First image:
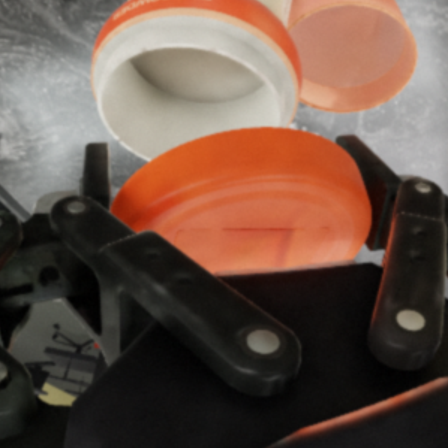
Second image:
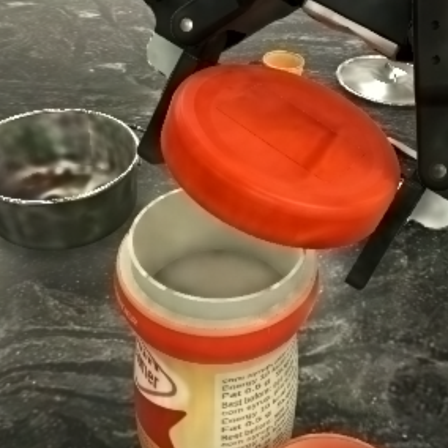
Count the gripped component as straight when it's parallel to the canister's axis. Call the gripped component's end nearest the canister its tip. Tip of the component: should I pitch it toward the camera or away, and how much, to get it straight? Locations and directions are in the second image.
Toward, 2°
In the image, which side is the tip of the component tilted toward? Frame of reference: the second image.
Left
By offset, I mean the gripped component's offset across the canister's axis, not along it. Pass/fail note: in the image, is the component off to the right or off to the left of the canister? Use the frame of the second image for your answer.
Off to the right
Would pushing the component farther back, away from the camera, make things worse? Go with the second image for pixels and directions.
No
